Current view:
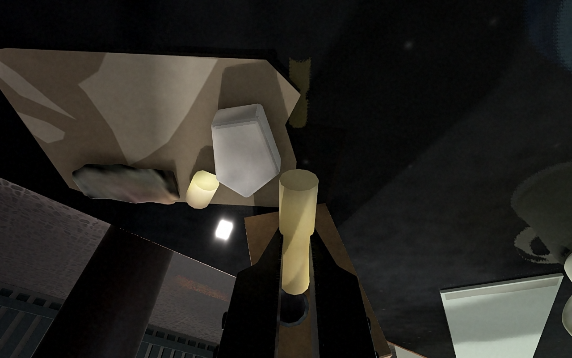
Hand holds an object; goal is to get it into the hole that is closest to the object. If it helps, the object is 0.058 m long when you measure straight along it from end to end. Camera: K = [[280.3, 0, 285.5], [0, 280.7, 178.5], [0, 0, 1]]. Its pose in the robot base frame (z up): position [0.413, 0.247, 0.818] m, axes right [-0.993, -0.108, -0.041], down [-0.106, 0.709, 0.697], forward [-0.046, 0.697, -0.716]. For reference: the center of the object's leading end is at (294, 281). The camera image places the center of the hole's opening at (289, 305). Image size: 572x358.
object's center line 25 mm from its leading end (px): (296, 244)
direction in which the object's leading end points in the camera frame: [-0.01, 0.83, 0.56]
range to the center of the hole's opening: 15.9 cm
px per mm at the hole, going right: 1.9
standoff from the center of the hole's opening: 20.9 mm
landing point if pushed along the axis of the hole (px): (293, 300)
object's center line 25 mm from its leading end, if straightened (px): (296, 253)
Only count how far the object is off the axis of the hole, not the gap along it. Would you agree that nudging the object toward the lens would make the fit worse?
No
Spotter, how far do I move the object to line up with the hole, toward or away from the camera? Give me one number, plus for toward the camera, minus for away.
+3.0 mm
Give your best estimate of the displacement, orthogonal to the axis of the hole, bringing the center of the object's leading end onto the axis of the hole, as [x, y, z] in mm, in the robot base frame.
[2.2, 0.2, 2.9]
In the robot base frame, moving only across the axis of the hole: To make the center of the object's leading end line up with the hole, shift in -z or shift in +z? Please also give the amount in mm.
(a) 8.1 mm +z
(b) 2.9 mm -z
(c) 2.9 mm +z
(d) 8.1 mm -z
c
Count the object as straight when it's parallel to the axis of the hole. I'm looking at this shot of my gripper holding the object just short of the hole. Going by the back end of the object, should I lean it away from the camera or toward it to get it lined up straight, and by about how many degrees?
Toward the camera, 10.1°
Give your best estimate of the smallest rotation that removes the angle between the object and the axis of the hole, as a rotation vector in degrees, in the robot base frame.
[-10, -1, 0]
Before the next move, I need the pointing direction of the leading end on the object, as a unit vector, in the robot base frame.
[-0.10, 0.98, 0.18]
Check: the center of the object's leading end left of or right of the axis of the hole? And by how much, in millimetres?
2.1 mm right
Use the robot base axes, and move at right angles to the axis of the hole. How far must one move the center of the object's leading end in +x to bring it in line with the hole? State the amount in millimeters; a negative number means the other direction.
2.2
